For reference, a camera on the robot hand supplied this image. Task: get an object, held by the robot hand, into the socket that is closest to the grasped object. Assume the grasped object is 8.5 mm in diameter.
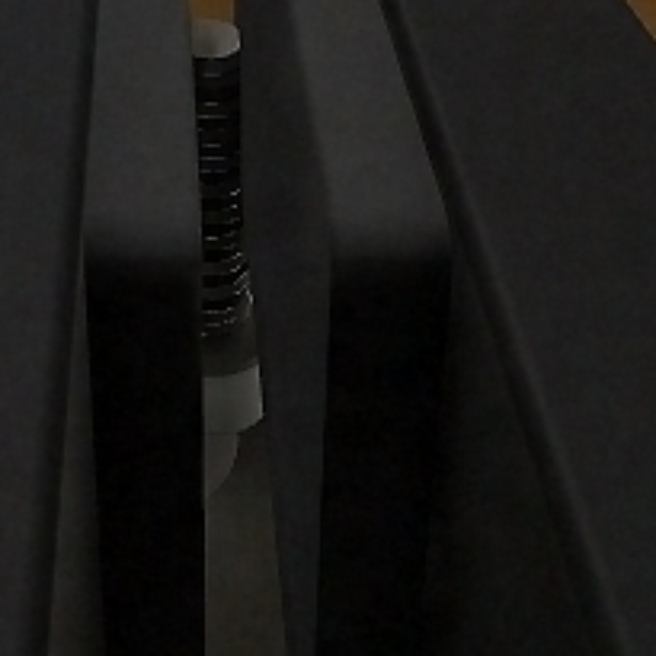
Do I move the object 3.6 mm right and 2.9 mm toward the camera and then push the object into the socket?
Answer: Not yet. That move goes the wrong way. Shift the object 3.6 mm left and 2.9 mm toward the camera. Then slide it straight in.
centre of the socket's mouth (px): (156, 431)
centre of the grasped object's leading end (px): (212, 379)
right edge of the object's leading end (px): (278, 381)
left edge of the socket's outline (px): (75, 427)
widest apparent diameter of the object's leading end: 132 px
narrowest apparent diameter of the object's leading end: 115 px
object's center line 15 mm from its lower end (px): (211, 193)
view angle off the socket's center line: 38°
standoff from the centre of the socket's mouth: 1.2 mm
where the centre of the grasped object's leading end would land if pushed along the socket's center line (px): (212, 392)
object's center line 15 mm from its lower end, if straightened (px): (216, 194)
